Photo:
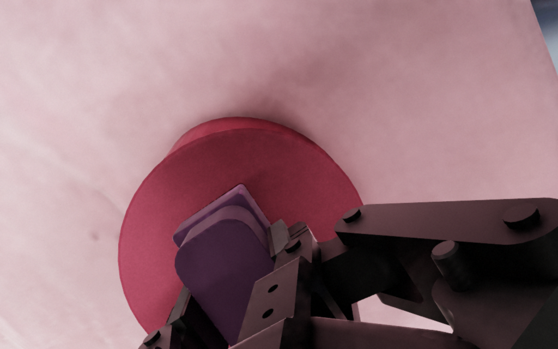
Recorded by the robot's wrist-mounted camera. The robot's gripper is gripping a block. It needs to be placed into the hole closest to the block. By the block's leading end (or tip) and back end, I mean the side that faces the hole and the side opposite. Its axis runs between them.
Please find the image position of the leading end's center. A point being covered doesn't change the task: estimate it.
(252, 263)
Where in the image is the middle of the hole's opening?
(250, 255)
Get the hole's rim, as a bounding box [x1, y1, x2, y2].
[181, 181, 314, 326]
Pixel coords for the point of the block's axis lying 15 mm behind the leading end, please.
(252, 277)
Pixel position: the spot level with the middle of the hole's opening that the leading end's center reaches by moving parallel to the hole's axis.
(248, 244)
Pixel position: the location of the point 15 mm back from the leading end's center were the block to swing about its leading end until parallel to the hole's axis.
(256, 276)
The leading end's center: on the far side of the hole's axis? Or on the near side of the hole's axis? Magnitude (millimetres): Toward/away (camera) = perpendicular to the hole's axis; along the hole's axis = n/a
6 mm to the near side
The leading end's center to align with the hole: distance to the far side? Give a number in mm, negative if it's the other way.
6
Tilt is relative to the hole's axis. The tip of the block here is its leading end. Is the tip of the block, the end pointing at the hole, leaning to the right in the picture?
Yes
